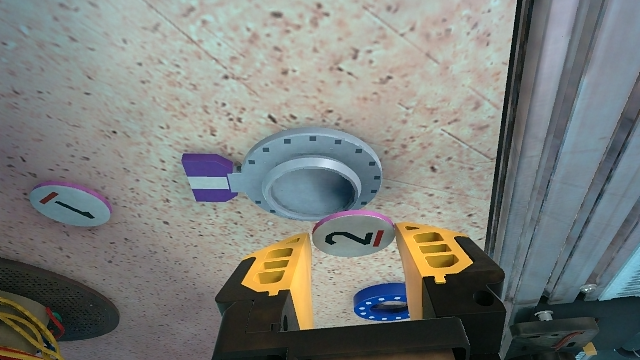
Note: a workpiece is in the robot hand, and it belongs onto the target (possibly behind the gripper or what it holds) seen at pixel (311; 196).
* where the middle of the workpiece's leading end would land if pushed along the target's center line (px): [351, 204]
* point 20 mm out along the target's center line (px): [311, 230]

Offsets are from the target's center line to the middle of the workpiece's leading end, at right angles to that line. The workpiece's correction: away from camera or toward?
Toward the camera.
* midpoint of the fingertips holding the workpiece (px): [353, 235]
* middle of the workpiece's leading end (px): [353, 232]
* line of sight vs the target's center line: 54 degrees
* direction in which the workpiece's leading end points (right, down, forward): [-0.03, -0.79, 0.62]

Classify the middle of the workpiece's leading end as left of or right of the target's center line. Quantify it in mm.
right, 19.7 mm
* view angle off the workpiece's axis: 60 degrees

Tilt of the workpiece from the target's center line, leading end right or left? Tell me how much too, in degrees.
left, 1 degree
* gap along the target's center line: 16.5 mm
